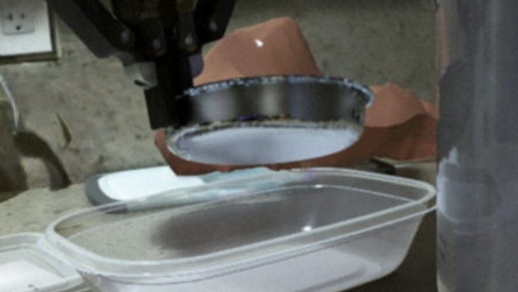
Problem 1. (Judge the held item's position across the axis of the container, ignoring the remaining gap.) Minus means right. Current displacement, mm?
-13.6 mm
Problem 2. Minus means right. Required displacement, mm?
13.6 mm
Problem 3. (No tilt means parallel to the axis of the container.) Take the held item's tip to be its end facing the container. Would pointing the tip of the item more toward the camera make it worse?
Yes
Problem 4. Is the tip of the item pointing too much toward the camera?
Yes
